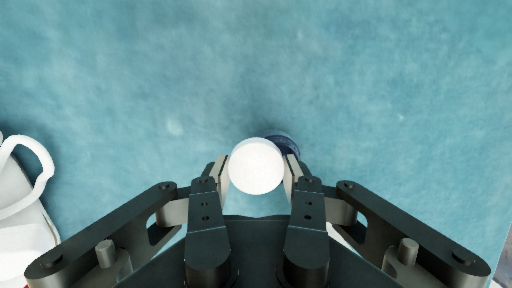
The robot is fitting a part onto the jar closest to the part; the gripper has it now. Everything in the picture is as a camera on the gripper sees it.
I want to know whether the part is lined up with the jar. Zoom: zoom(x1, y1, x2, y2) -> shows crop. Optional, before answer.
zoom(150, 90, 290, 230)
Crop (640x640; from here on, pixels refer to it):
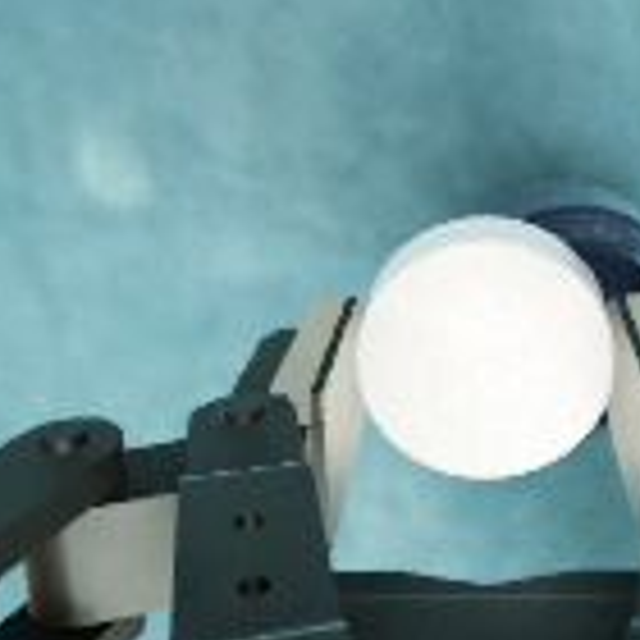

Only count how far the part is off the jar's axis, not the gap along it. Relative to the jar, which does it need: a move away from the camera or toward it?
away

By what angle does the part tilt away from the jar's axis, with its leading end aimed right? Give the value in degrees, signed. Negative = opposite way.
4

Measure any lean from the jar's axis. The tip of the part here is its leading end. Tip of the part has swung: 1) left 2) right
2

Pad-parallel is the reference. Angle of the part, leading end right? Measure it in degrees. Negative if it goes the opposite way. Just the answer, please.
0
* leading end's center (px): (485, 333)
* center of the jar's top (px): (584, 342)
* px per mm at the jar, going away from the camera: 5.5
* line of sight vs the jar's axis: 25°
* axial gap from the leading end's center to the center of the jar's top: 2 mm
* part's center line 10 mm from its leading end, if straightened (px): (490, 358)
